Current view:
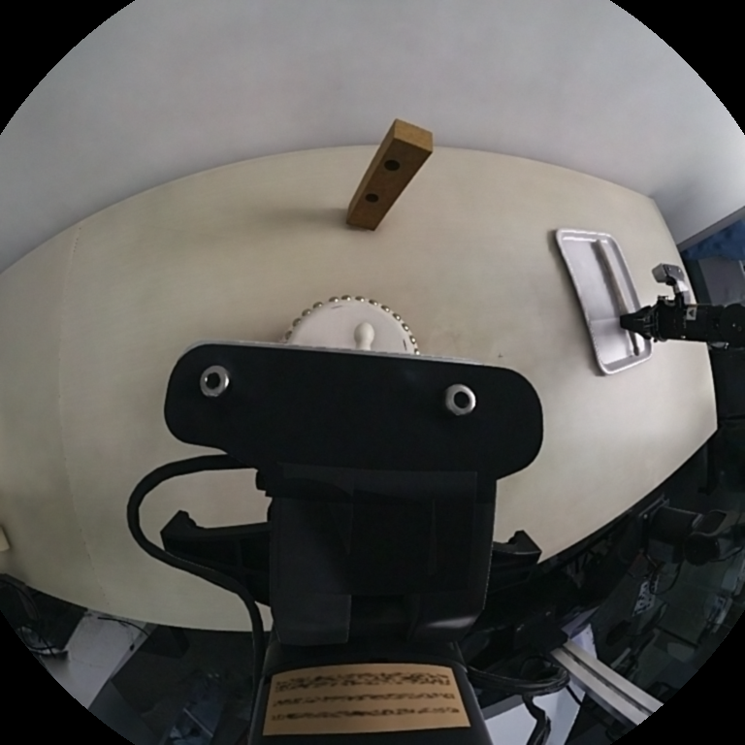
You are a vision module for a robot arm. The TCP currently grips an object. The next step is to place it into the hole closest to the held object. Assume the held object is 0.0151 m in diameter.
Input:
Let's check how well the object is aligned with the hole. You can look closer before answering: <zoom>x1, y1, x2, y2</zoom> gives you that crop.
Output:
<zoom>230, 70, 530, 370</zoom>
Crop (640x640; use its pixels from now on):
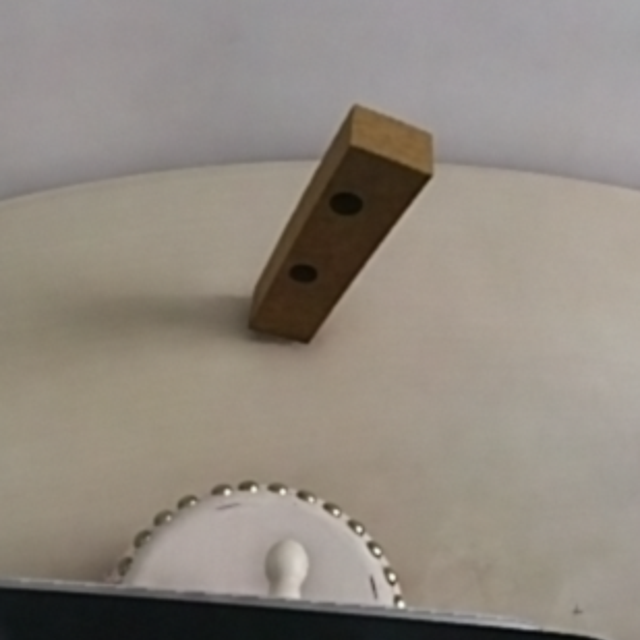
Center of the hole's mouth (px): (346, 204)
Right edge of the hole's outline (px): (362, 205)
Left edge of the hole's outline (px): (329, 202)
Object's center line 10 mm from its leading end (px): (285, 566)
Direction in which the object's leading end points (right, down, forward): [0.06, -0.93, 0.35]
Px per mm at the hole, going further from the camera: 1.4
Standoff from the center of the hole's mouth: 178.5 mm
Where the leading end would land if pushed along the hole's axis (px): (325, 193)
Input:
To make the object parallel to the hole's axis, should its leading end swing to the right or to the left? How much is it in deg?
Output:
Right, 1.1 degrees
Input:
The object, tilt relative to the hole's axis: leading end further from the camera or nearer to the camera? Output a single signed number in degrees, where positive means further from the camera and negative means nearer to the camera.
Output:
11.9
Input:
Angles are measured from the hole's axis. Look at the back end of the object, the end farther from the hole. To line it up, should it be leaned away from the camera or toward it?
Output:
Away
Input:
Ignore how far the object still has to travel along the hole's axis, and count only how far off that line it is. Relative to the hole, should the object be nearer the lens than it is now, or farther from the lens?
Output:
Farther
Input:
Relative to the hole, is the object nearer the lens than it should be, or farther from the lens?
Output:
Nearer
